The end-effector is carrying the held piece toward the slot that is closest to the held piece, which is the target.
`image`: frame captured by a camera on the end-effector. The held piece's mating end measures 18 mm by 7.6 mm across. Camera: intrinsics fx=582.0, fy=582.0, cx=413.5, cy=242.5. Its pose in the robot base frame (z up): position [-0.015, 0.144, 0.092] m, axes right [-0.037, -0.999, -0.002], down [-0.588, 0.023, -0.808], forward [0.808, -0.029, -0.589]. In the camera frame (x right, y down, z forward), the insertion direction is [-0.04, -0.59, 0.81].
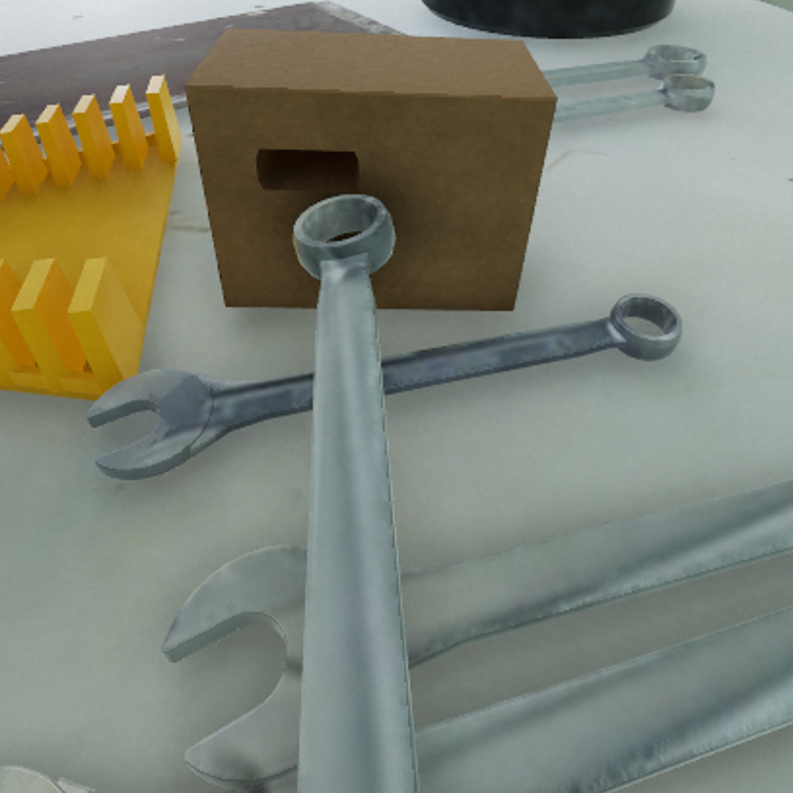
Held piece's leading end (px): (344, 210)
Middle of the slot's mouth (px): (308, 170)
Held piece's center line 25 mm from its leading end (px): (345, 292)
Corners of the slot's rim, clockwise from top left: (254, 148), (358, 151), (358, 192), (259, 189)
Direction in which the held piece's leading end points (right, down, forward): [-0.11, -0.57, 0.82]
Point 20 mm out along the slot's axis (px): (294, 231)
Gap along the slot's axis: 3 mm
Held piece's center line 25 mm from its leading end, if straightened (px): (334, 296)
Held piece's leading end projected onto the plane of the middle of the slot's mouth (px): (344, 202)

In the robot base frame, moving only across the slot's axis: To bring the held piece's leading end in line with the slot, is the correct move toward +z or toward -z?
+z

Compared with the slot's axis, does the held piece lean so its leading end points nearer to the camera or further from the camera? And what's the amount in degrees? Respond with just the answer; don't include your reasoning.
Further, 2°

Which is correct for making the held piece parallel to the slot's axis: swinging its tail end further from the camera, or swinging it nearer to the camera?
Further

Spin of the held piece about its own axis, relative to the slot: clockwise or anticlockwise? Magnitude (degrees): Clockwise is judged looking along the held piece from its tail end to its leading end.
Anticlockwise, 12°

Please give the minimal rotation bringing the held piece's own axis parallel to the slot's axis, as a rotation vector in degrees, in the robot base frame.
[0, -1, -4]

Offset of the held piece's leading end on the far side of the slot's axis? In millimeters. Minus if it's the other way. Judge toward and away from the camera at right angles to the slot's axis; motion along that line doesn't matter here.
+6

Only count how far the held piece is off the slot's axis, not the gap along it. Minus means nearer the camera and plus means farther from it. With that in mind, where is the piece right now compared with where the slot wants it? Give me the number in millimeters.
+6 mm

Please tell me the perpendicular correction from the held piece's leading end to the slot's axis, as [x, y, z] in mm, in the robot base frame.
[0.0, 6.5, 7.2]

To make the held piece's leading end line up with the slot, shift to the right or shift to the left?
Left

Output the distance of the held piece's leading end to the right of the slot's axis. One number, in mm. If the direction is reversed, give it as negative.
+8

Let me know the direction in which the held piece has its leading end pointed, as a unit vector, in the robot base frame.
[1.00, 0.07, -0.02]
